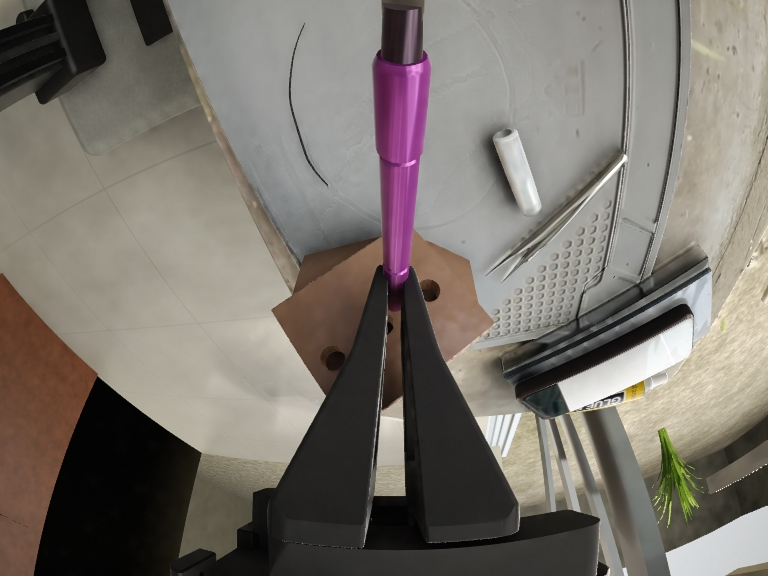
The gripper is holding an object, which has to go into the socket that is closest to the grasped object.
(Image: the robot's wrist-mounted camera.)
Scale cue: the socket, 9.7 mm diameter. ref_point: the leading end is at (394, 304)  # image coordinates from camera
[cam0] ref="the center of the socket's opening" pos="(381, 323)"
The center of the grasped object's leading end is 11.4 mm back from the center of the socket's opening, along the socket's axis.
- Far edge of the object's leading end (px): (394, 295)
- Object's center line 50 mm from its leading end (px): (397, 226)
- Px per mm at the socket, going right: 2.6
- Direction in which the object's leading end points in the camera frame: [0.02, 0.41, 0.91]
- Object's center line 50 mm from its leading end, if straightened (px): (395, 237)
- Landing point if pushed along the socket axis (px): (394, 313)
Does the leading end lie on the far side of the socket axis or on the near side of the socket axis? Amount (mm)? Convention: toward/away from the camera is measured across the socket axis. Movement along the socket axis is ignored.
Far side, 3.8 mm
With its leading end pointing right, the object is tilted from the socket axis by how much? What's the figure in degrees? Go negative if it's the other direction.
-1
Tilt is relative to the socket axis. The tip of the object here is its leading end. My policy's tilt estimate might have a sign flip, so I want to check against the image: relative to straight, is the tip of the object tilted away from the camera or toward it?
The tip is tilted toward the camera.
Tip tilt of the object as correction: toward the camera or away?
As correction, the tip should be tilted 3° away from the camera.
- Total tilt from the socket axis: 3°
